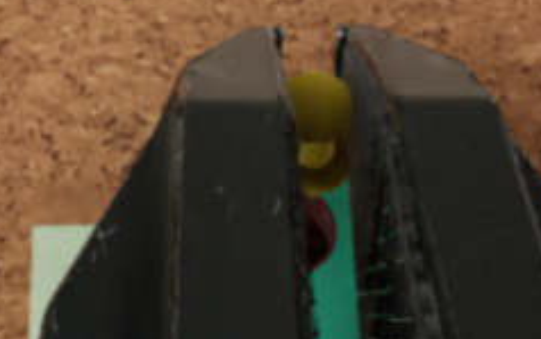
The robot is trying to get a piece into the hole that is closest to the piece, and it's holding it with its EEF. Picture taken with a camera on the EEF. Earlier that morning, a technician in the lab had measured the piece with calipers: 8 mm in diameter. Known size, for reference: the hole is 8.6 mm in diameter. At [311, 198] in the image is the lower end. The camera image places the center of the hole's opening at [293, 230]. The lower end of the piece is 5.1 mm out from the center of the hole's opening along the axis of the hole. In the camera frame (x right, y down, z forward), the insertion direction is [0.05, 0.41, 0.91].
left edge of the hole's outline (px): [253, 230]
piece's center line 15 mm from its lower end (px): [313, 142]
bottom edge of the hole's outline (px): [293, 271]
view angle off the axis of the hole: 9°
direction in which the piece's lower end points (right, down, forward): [0.04, 0.56, 0.83]
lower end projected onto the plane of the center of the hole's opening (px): [311, 207]
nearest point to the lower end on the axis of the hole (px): [292, 222]
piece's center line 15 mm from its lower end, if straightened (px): [313, 168]
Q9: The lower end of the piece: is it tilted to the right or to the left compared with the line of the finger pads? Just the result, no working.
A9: right
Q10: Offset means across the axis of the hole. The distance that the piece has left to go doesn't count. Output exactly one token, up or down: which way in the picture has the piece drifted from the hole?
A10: up
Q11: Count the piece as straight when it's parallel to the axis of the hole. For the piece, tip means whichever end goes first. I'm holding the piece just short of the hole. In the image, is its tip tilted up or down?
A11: Down
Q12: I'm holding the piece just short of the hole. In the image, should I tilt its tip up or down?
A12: Up
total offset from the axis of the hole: 3.2 mm
